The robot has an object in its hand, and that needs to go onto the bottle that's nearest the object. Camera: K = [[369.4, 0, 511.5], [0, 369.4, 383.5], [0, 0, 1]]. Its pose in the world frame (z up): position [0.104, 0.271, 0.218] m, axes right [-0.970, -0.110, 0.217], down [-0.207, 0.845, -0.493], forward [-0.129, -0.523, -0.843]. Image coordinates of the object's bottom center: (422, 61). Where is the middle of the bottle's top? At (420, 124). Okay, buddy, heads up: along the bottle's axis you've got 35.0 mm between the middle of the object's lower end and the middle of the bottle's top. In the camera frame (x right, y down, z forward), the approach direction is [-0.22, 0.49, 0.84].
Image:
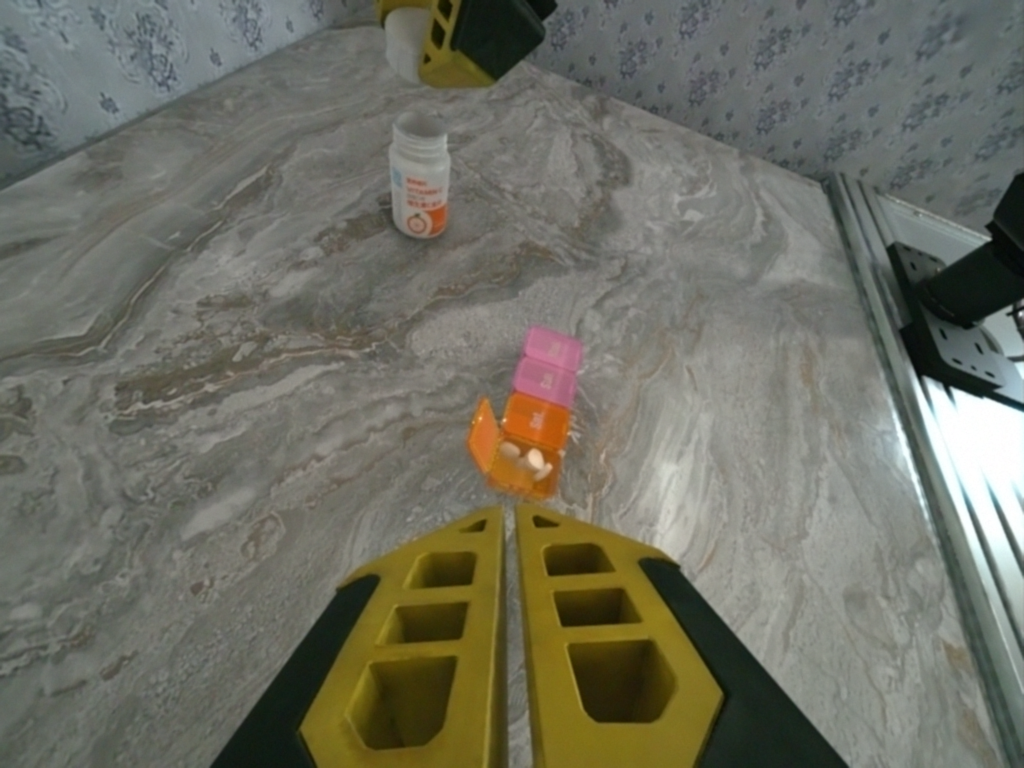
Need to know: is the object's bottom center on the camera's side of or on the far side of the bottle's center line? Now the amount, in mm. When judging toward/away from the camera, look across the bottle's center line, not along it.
far side, 0.7 mm

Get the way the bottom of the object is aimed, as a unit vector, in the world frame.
[0.07, -0.19, -0.98]

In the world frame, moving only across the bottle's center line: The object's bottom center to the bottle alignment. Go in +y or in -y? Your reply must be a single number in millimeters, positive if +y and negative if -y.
0.8

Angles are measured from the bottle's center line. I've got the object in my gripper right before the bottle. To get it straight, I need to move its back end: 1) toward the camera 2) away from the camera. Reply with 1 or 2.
2

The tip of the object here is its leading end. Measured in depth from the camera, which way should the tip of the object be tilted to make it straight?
Toward the camera

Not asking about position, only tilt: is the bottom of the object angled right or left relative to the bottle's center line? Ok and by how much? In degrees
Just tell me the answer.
left, 1°

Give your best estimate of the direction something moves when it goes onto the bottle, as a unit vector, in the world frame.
[0.00, 0.00, -1.00]

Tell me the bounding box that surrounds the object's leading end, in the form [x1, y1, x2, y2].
[386, 36, 456, 86]

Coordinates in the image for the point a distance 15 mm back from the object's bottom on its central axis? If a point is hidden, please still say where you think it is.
(423, 31)

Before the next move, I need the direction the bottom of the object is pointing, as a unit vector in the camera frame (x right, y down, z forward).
[-0.26, 0.31, 0.91]

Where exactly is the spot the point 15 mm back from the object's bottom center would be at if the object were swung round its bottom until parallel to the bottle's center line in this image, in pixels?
(422, 28)

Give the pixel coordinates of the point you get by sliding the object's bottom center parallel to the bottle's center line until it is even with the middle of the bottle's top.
(421, 123)
